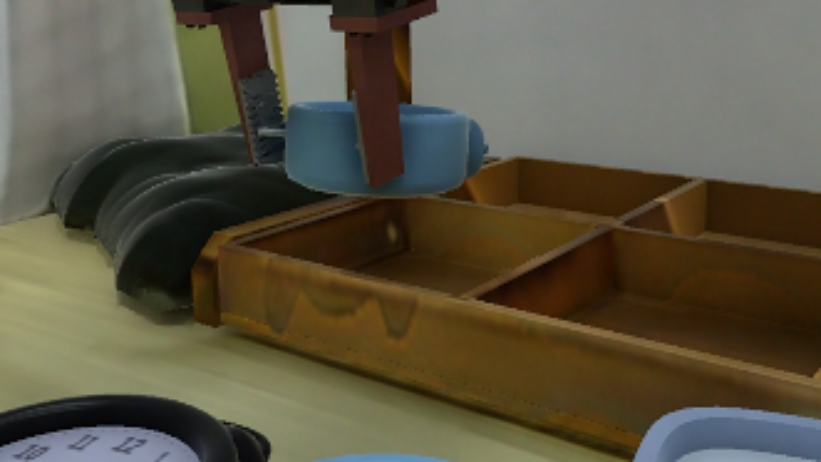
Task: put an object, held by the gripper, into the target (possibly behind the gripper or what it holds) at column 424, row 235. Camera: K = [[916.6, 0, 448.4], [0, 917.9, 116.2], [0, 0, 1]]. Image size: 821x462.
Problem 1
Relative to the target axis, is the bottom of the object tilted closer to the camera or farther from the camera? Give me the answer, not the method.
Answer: Closer
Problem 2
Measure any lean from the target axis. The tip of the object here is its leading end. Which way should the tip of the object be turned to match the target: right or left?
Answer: Right
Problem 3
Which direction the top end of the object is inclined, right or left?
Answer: It is inclined to the right.
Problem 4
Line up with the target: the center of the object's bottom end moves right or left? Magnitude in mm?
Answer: Right, 22.9 mm
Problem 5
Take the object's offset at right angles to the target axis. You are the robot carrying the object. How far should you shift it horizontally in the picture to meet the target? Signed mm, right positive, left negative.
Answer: +22.9 mm
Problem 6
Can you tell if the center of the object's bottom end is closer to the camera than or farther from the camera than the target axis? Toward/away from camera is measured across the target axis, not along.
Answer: Farther
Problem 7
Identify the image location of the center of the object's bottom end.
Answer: [375, 184]
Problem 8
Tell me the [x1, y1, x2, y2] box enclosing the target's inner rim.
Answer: [235, 193, 602, 296]
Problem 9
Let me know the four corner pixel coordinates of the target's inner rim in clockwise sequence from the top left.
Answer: [235, 244], [401, 193], [602, 225], [458, 296]
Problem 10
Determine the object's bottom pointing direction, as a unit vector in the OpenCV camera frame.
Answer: [-0.06, 1.00, 0.08]
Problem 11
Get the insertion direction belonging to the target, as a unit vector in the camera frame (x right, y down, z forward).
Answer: [0.01, 0.99, 0.15]
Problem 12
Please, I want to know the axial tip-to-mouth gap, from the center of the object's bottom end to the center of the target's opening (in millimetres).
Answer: 19.8 mm
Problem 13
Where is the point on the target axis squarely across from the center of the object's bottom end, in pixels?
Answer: [423, 193]
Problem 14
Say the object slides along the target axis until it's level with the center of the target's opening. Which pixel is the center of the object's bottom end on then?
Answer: [376, 224]
